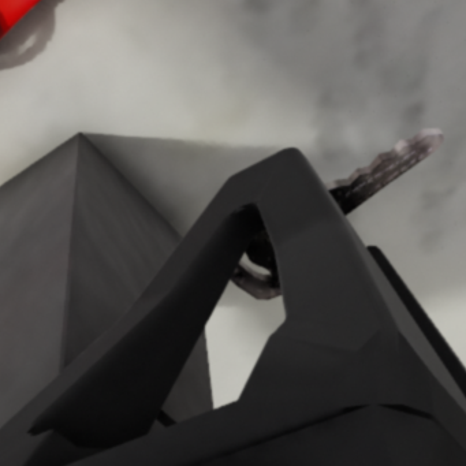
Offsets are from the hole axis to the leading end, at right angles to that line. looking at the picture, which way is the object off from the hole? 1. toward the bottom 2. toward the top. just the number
2
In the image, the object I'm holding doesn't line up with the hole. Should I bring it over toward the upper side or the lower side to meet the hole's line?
lower
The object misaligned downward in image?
No
